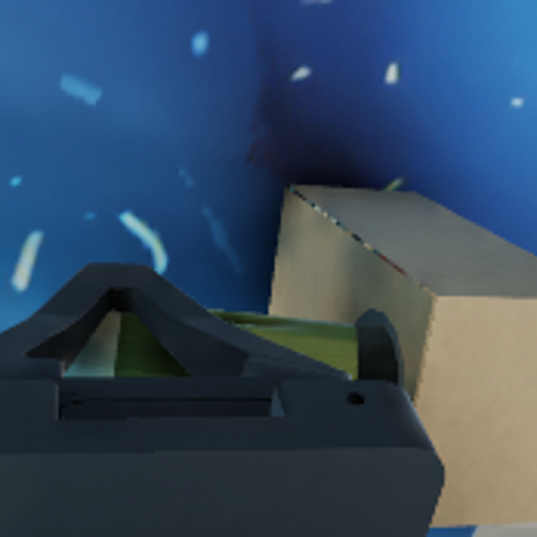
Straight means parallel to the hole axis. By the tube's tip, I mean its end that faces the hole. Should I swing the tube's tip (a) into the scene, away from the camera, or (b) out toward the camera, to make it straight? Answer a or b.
a
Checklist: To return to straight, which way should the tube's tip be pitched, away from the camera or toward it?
The tip should be pitched 13° away from the camera.
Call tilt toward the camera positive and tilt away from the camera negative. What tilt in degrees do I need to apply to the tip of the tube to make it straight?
-13°
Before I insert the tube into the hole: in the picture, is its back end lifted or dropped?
Lifted
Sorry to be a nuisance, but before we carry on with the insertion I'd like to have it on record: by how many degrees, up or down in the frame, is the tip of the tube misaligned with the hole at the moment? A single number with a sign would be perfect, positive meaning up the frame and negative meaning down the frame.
-6°
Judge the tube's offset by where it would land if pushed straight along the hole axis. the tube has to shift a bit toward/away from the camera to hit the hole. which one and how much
toward, 6.9 mm
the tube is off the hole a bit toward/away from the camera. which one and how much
away, 6.9 mm
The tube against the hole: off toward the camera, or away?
away
